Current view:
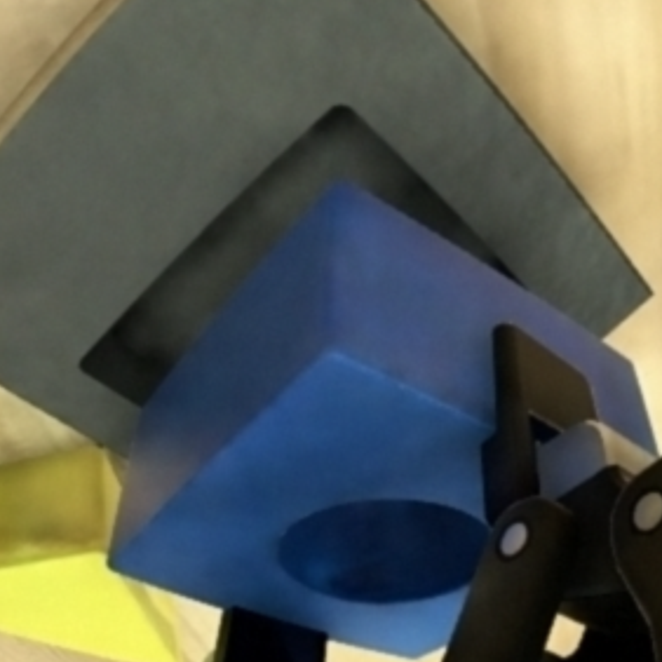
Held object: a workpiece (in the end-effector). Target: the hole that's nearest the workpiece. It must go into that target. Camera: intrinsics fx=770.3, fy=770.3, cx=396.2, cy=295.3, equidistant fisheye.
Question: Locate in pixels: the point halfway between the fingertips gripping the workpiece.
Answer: (396, 437)

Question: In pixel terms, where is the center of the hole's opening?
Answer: (328, 342)

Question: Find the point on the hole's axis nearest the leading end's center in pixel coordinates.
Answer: (350, 400)

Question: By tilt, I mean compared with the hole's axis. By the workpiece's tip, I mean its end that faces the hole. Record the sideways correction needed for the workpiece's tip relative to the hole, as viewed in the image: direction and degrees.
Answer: Left, 16°

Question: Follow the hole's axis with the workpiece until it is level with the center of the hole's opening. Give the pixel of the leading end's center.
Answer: (358, 335)

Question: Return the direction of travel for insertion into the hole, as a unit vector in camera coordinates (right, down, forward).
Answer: [-0.29, -0.54, 0.79]

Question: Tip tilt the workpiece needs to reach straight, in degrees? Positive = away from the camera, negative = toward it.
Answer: +4°

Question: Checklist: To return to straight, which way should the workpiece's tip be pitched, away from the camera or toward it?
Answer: The tip should be pitched 4° away from the camera.

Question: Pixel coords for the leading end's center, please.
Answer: (382, 392)

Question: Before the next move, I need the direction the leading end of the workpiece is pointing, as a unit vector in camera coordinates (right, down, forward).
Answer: [-0.03, -0.67, 0.74]

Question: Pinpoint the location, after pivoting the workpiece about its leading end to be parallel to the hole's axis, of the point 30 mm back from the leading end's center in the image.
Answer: (429, 500)

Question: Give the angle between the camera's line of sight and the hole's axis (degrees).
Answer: 39°

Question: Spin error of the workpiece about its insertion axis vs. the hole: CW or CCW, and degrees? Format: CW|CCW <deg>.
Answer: CCW 13

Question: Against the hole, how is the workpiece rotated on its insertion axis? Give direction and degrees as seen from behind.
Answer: Anticlockwise 13°
